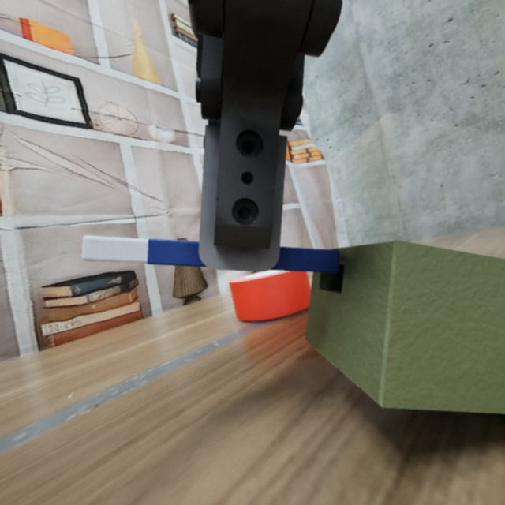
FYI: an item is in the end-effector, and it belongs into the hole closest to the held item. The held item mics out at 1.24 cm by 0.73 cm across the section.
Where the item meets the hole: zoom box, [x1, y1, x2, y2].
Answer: [260, 200, 380, 320]
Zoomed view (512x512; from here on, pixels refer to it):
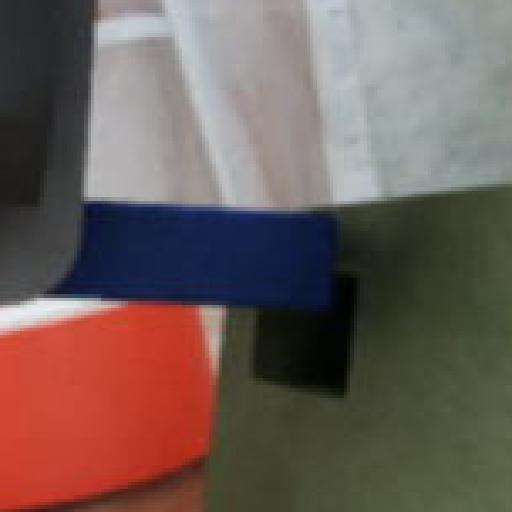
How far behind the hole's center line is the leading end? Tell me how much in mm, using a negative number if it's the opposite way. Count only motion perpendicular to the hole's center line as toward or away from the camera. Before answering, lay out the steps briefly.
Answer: Leading end at (298, 257), hole at (300, 324)
Gap along the axis ≈ 0.8 mm
Pushed straight in, it lands at (307, 259)
Its miss has a component of 1.7 px away from the viewer
Scale that way ≈ 6.18 px/mm
Offset = 1.7 / 6.18 = 0.3 mm
Answer: 0.3
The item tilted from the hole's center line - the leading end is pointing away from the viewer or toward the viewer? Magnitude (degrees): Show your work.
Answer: If it were straight, the item would be seen about 63° from end-on
It's seen about 62° from end-on
Its tail end leans 63 - 62 = 1° toward the viewer, so its leading end points away from the viewer
Answer: 1 degree away
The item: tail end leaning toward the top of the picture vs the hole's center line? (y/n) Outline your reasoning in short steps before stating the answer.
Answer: Leading end at (298, 257)
10 mm back along its center line: (180, 251)
If it were straight, that would be at (181, 239)
The difference has a component of 11.4 px toward the bottom of the picture
At about 12.51 px/mm, that's 11.4 / 12.51 = 0.9 mm
Its tail end leans asin(0.9 / 10) = 5° that way, so its leading end points toward the top of the picture
Answer: No
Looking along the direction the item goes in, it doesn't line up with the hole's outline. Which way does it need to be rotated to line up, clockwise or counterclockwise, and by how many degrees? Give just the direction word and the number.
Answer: counterclockwise 5
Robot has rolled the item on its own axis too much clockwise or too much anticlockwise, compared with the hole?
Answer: clockwise
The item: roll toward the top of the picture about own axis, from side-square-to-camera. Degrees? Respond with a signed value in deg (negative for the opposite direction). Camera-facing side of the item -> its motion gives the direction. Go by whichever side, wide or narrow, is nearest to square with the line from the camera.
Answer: -3
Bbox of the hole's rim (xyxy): [249, 259, 361, 401]
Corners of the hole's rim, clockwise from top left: (263, 261), (361, 259), (345, 401), (249, 377)
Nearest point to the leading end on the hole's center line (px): (290, 323)
